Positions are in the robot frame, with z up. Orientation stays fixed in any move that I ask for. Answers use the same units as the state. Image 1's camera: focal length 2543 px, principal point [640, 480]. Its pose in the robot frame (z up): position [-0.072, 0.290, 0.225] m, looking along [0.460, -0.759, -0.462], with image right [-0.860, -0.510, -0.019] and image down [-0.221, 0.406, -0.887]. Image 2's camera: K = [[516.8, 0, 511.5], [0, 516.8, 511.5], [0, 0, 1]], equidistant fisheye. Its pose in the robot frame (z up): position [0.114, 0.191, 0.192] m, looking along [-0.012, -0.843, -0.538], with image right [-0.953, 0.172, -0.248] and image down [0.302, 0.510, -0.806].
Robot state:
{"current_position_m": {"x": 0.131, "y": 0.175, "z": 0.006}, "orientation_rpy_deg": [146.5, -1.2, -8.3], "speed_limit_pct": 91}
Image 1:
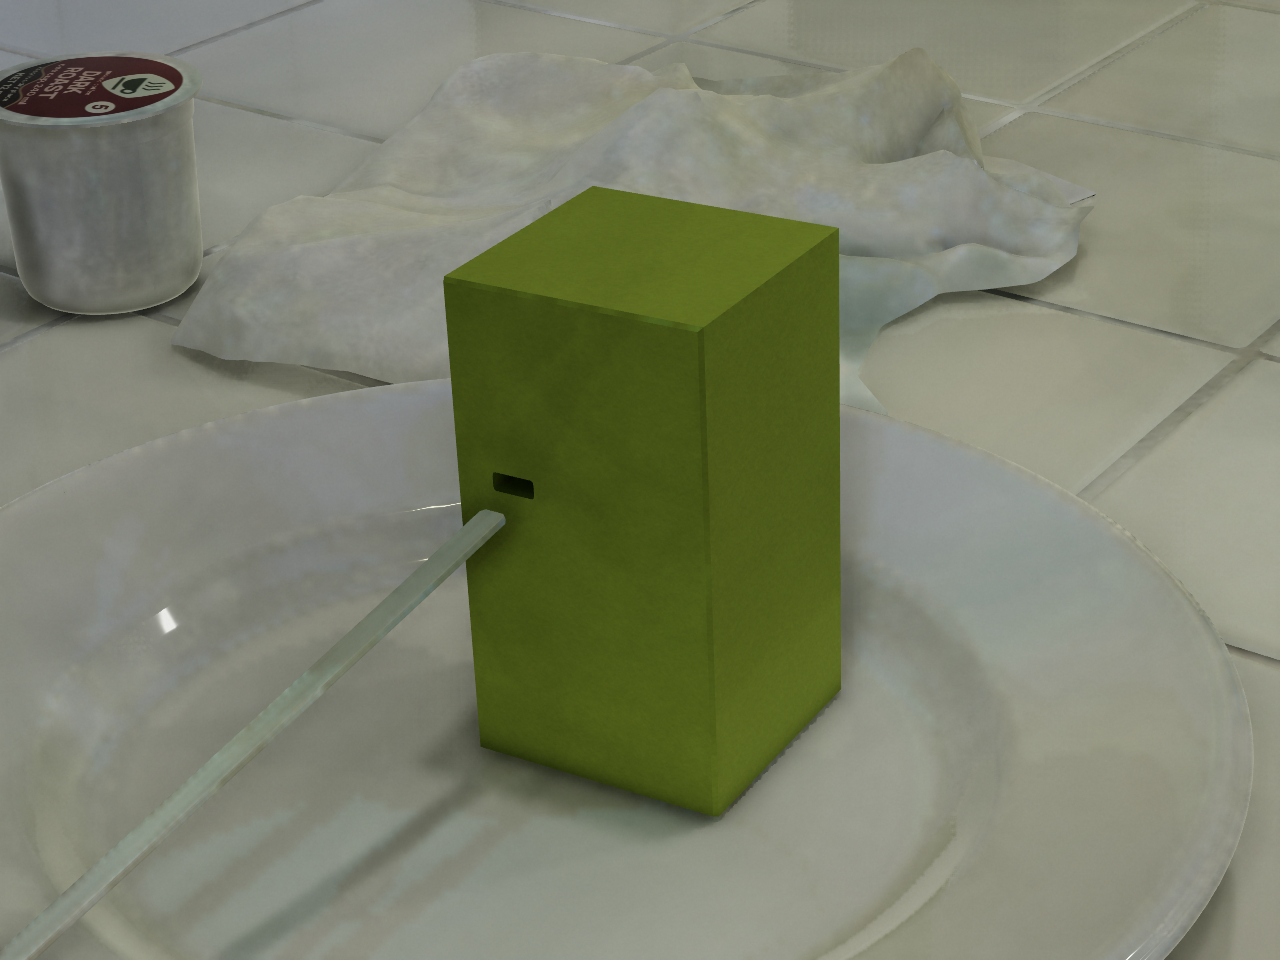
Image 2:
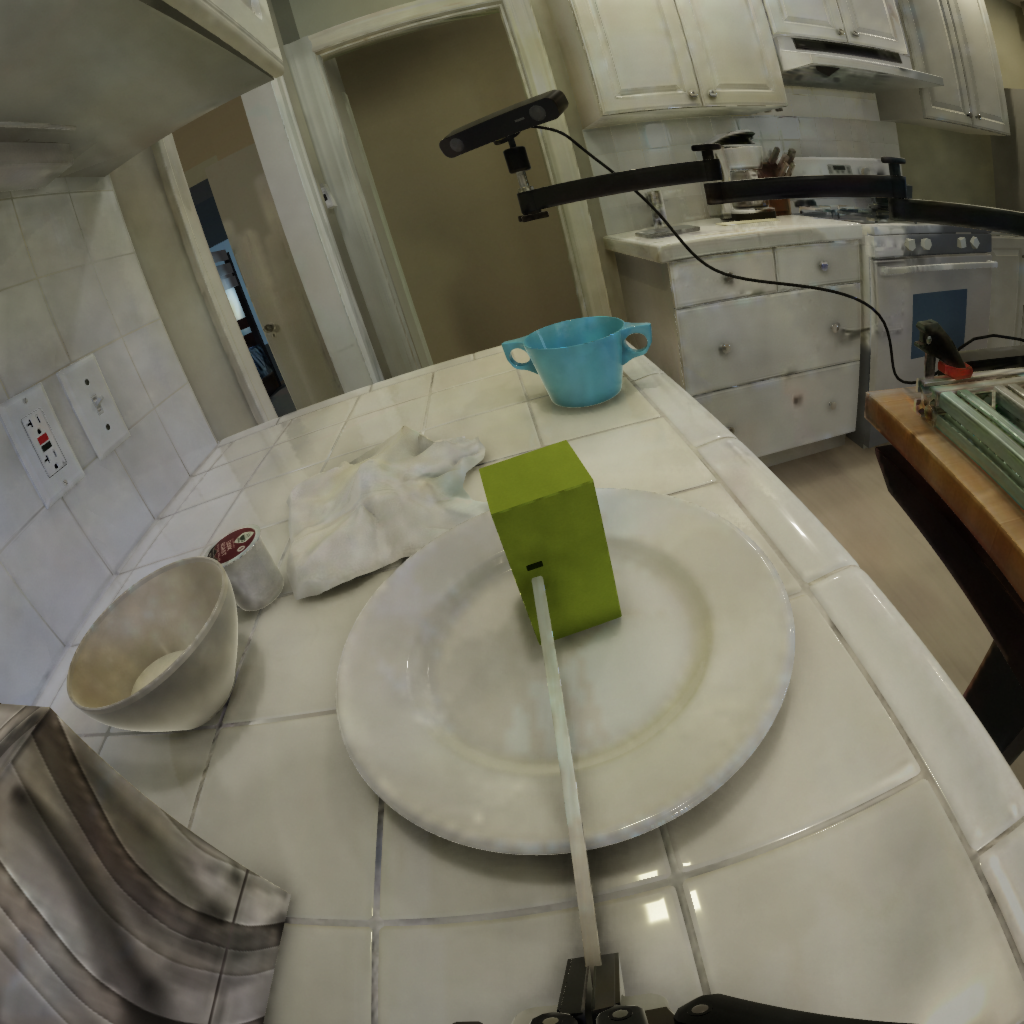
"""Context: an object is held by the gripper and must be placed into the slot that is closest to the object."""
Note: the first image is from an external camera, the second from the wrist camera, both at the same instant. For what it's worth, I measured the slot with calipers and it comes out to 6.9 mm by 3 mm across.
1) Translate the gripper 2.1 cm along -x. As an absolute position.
{"x": 0.110, "y": 0.175, "z": 0.006}

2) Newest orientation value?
[146.5, -1.2, -8.3]

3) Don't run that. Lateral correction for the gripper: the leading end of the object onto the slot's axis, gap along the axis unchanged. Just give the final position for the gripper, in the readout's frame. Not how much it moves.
{"x": 0.130, "y": 0.175, "z": 0.009}
